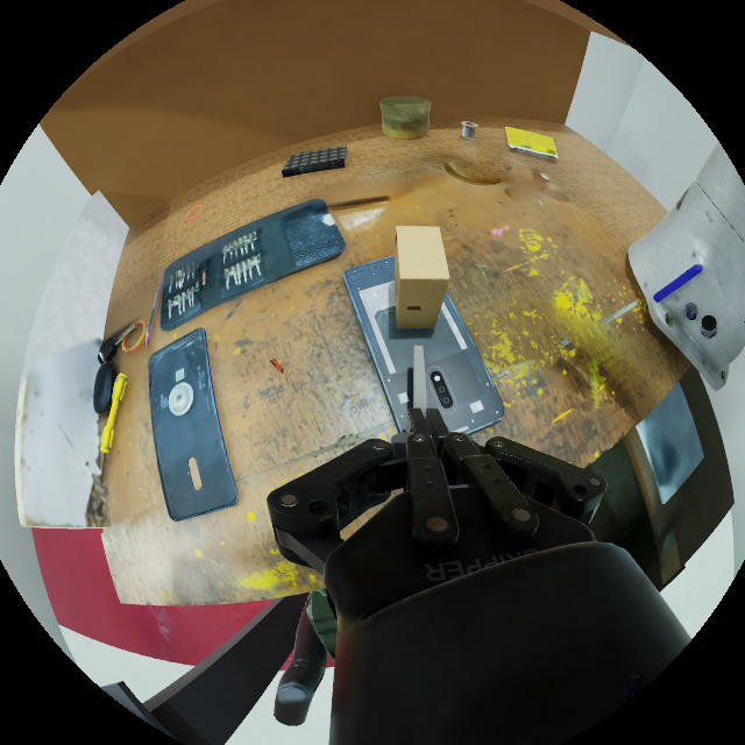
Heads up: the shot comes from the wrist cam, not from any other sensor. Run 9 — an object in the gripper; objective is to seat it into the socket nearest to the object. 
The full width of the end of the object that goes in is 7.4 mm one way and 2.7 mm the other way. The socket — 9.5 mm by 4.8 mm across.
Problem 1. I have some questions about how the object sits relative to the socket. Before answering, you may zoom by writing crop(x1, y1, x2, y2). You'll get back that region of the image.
crop(350, 280, 480, 410)
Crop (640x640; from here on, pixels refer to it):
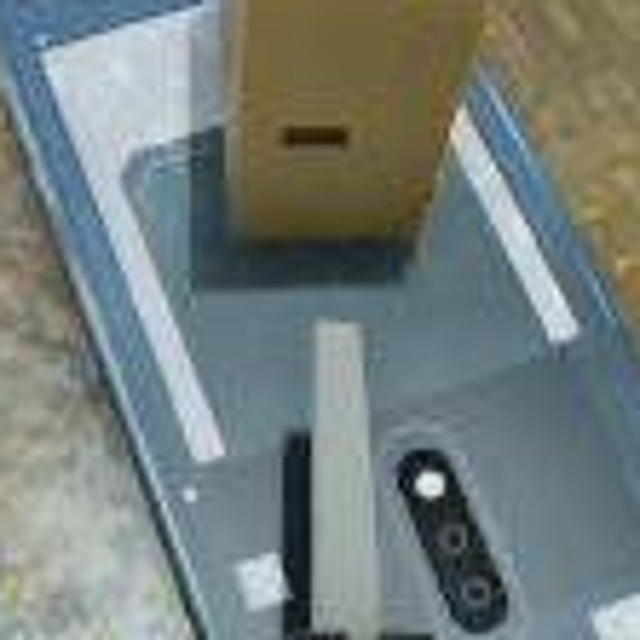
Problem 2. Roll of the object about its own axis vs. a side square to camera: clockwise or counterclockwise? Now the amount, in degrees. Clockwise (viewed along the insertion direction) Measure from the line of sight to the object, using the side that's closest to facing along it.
Hard to tell from this view: somewhere between 28.0° clockwise and 19.0° counterclockwise. A closer look or another angle would help.
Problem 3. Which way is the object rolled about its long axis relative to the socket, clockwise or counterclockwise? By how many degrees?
Hard to tell from this view: probably between 43.0° clockwise and 4.0° counterclockwise. A closer look or another angle would help.
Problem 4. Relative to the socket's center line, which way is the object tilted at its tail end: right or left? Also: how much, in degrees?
1.5° left
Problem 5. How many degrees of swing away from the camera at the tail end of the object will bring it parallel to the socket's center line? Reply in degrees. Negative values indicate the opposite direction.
-2.0
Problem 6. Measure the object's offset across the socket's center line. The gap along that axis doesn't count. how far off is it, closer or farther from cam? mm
farther, 2.3 mm
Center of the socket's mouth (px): (316, 137)
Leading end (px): (336, 324)
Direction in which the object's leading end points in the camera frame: [0.02, -0.95, 0.31]
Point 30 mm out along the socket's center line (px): (331, 331)
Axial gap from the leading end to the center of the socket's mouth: 28.0 mm
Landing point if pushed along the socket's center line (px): (321, 146)
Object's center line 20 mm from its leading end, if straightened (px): (346, 467)
